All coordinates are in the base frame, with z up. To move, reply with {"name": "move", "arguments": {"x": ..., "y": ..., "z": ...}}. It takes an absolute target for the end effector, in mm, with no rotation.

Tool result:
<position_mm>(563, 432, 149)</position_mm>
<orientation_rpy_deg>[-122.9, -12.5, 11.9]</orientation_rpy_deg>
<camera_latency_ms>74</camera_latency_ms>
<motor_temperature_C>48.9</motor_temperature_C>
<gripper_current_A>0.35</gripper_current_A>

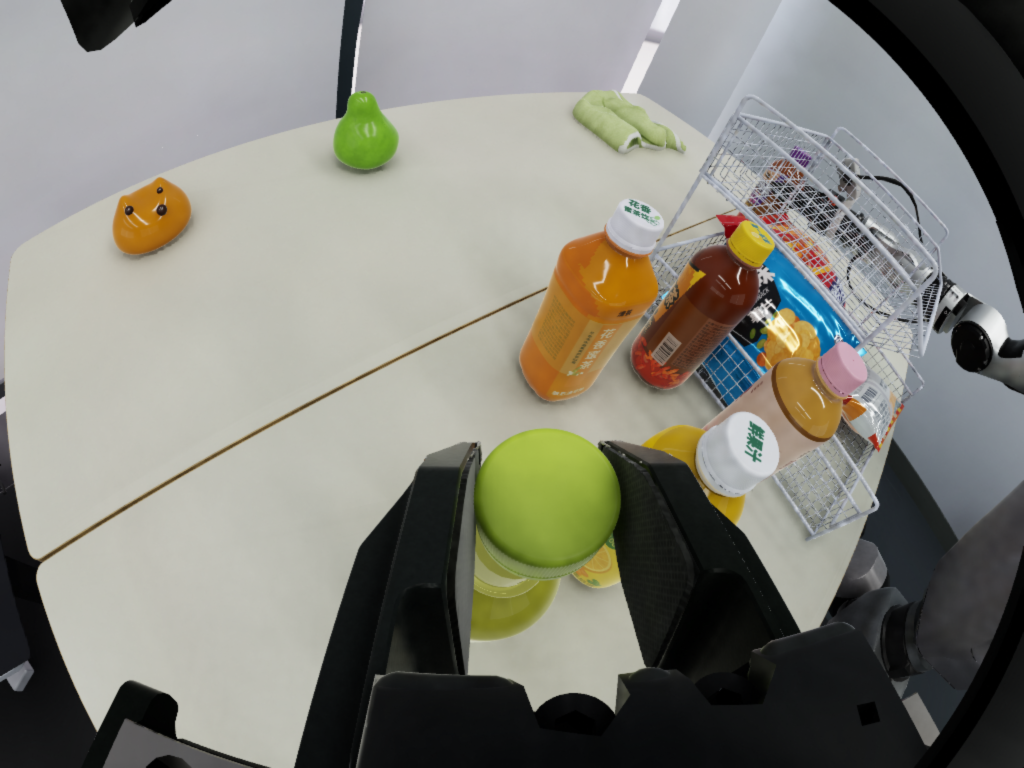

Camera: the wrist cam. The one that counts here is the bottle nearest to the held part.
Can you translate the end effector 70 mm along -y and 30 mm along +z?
{"name": "move", "arguments": {"x": 563, "y": 362, "z": 179}}
